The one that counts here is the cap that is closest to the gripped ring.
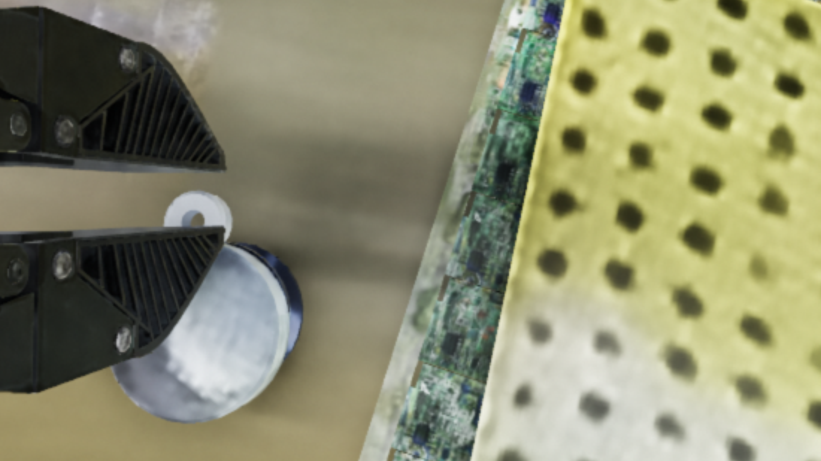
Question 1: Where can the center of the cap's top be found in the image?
(189, 331)

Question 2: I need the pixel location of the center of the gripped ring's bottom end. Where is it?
(201, 223)

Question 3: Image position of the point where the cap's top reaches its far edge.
(102, 336)

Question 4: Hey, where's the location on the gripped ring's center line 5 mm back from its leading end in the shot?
(192, 221)

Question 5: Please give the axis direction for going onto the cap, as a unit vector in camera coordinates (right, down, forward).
[0.07, 0.11, 0.99]

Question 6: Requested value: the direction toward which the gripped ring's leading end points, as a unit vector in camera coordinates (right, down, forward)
[0.08, 0.17, 0.98]

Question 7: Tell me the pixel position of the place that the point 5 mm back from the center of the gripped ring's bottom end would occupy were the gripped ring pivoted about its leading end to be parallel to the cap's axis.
(192, 222)

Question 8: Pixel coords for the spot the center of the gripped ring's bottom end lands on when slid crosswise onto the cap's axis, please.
(181, 333)

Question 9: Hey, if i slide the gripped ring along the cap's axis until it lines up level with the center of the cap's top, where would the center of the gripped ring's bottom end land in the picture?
(209, 224)

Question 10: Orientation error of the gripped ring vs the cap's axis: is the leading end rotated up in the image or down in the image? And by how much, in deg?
Down, 3.4 degrees

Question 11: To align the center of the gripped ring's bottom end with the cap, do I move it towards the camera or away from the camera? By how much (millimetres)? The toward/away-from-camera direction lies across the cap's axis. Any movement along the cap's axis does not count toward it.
Away, 5.8 mm

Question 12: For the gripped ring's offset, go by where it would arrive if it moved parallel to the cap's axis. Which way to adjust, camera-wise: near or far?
Far.

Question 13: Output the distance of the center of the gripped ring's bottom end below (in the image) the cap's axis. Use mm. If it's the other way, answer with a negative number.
-27.1

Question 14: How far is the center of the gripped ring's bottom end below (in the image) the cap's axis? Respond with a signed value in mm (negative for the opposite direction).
-27.1
